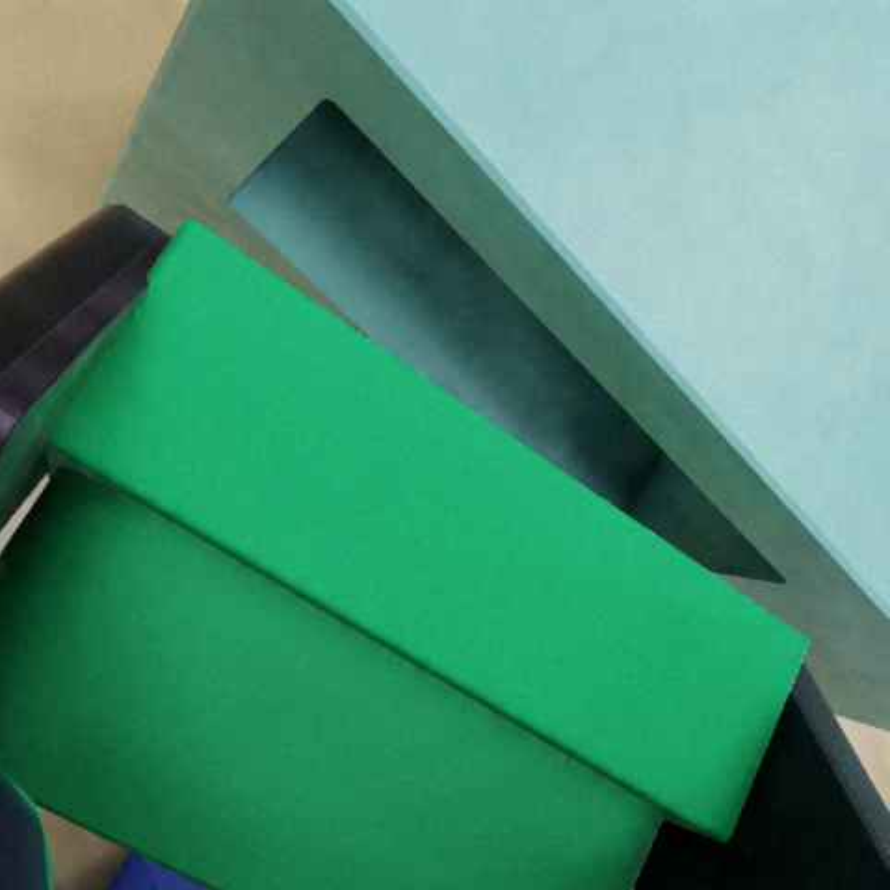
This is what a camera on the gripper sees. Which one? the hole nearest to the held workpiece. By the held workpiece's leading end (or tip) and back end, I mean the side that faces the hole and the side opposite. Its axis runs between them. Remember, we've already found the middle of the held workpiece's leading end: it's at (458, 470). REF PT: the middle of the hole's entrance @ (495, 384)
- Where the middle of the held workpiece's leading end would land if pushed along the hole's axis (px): (535, 364)
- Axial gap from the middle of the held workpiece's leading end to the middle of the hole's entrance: 13.4 mm
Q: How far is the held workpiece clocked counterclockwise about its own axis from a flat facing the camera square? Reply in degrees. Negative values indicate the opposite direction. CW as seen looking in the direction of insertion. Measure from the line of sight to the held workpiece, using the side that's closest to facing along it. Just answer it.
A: -17
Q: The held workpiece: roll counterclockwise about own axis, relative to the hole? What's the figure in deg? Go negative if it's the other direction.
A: 8
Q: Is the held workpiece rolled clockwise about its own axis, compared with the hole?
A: No
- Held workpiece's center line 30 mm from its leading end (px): (299, 761)
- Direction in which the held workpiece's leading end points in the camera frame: [0.47, -0.84, 0.26]
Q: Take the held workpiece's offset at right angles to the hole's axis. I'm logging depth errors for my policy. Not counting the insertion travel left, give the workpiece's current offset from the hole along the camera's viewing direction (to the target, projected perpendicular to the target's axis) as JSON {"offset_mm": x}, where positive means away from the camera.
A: {"offset_mm": -10.2}
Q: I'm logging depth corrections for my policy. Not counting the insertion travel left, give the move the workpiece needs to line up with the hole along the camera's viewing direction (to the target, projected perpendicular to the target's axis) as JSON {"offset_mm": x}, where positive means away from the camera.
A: {"offset_mm": 10.2}
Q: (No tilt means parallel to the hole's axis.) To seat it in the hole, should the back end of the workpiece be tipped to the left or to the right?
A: left
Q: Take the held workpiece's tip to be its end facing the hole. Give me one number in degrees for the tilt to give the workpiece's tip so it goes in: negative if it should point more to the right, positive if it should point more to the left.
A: -8°
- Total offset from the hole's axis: 10.5 mm
